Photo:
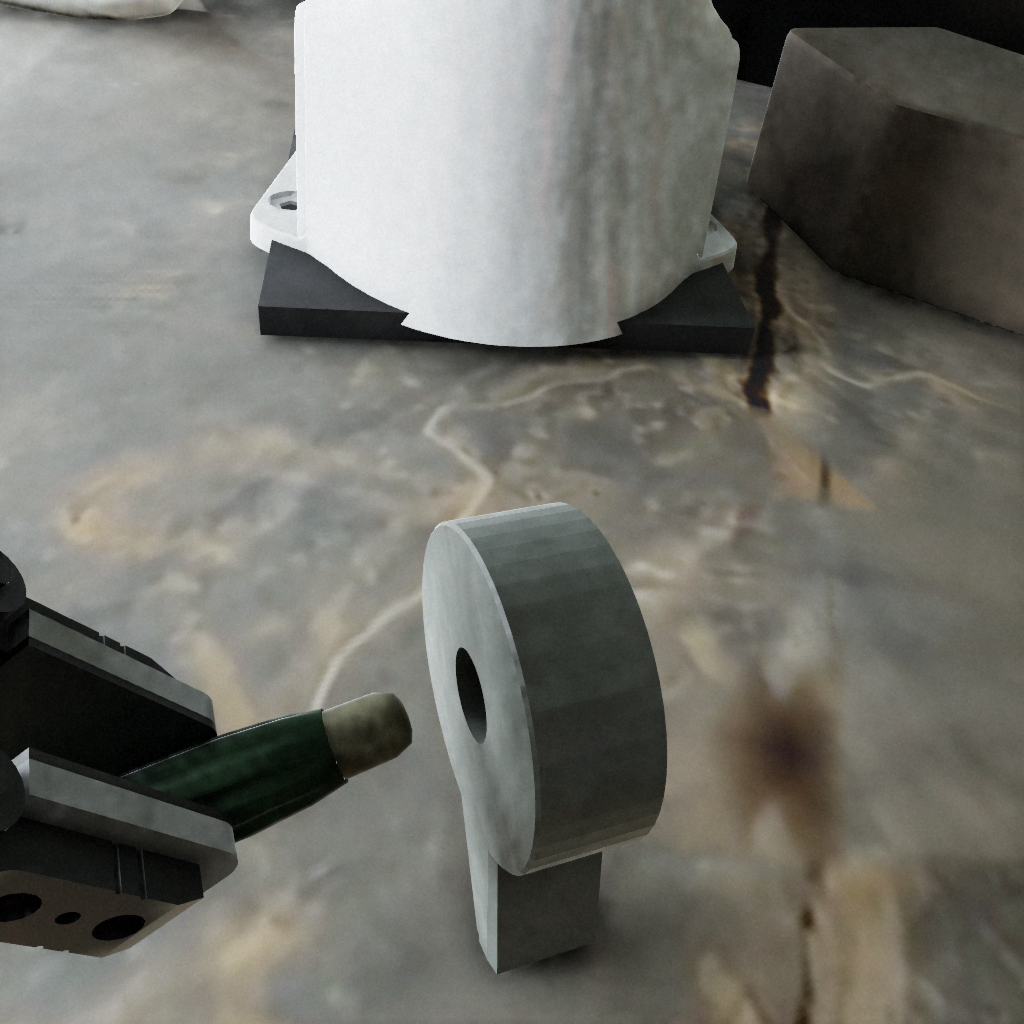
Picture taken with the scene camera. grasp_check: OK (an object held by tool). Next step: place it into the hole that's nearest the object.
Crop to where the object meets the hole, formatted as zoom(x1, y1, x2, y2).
zoom(150, 540, 630, 1020)
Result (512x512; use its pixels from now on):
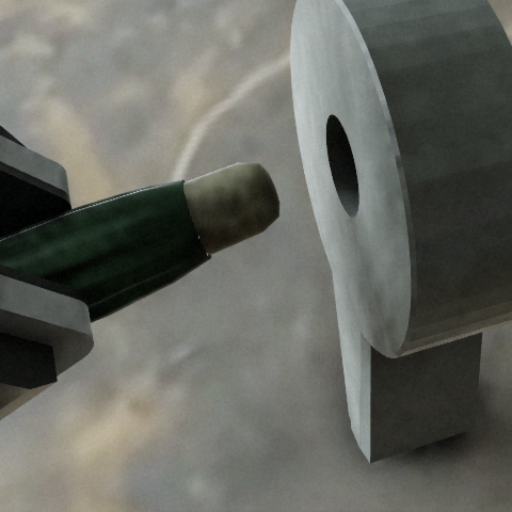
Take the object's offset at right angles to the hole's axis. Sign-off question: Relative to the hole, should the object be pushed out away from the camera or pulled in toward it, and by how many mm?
In toward the camera, 1.7 mm
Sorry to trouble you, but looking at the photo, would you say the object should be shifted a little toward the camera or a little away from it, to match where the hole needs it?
toward
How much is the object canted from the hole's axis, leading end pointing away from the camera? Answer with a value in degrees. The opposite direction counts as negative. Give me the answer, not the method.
-12
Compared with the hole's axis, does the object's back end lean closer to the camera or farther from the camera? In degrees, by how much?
farther, 12°
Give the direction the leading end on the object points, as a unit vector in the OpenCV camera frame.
[0.93, -0.35, 0.14]
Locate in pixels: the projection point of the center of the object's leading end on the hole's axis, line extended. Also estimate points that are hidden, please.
(276, 181)
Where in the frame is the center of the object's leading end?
(275, 187)
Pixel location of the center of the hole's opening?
(341, 165)
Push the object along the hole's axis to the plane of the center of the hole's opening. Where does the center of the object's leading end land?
(340, 171)
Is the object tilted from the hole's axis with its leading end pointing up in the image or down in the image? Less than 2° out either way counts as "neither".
up
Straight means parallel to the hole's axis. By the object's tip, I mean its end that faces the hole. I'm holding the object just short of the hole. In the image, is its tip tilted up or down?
Up
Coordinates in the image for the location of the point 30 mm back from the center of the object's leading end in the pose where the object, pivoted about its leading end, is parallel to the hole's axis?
(70, 235)
